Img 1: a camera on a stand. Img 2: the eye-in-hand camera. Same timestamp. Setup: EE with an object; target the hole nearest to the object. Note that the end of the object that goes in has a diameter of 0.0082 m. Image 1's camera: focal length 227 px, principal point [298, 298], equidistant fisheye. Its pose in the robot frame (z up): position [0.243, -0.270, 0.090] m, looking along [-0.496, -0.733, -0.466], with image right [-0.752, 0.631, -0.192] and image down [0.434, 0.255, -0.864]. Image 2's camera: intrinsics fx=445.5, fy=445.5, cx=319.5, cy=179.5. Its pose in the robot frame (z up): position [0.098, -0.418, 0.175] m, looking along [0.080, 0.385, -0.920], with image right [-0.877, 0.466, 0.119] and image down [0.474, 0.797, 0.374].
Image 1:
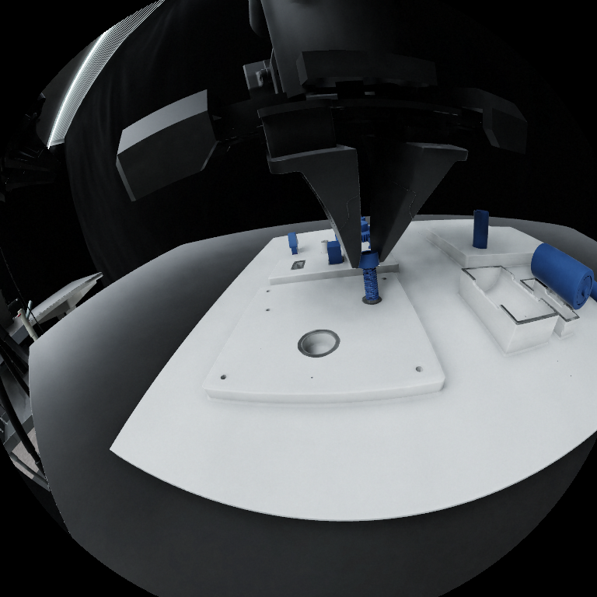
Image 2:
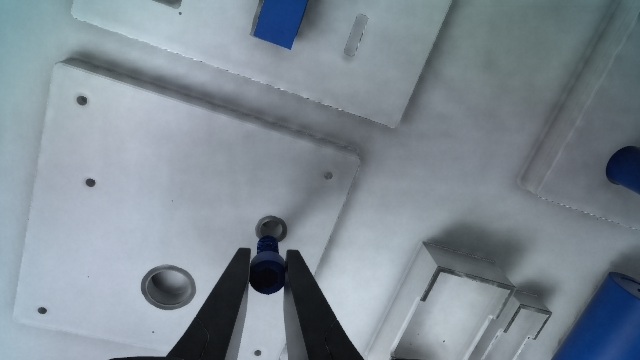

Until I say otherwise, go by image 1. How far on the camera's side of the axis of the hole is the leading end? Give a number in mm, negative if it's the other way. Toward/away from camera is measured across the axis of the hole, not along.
4.6
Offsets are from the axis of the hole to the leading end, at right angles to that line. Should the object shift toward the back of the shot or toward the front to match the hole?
Toward the back
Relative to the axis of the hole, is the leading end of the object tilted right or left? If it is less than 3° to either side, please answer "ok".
Right
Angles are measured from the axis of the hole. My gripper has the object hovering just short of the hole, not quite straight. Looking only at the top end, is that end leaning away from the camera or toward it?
Away from the camera.
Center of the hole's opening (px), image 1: [371, 299]
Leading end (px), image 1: [372, 297]
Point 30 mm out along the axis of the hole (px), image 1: [369, 254]
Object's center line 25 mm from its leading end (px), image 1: [367, 257]
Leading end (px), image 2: [267, 244]
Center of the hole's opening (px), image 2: [271, 230]
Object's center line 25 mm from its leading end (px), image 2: [267, 272]
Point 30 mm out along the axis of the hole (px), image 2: [272, 272]
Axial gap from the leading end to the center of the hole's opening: 3.8 mm
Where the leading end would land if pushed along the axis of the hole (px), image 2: [267, 239]
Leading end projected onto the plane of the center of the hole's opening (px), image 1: [372, 303]
